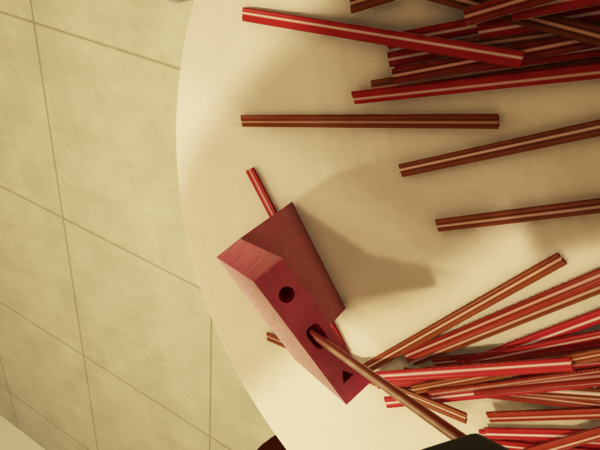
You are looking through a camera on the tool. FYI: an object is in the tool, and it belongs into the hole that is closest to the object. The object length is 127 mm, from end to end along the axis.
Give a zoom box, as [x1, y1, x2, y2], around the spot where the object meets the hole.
[250, 290, 360, 400]
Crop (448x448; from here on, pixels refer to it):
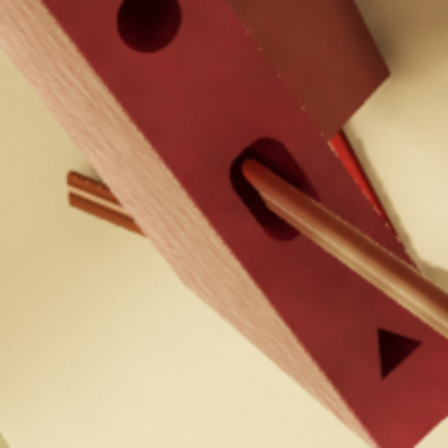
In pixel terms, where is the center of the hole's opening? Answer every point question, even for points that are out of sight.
(275, 189)
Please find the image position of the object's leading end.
(264, 186)
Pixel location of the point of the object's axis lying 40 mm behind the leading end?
(433, 305)
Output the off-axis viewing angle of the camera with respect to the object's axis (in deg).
22.5 deg
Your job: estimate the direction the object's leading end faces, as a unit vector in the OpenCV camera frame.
[-0.29, -0.04, 0.96]
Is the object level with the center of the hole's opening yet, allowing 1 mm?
No
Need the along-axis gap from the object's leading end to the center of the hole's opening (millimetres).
7 mm
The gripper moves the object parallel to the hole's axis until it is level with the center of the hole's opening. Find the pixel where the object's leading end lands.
(232, 163)
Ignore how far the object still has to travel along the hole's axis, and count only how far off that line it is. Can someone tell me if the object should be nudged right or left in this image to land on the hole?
It should be nudged right.
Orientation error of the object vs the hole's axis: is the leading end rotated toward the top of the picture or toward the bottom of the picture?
Down
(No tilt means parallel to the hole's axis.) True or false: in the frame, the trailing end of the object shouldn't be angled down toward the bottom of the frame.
False
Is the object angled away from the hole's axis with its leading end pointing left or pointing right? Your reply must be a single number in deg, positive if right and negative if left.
+5.1
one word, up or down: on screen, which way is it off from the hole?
up
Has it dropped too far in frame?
No
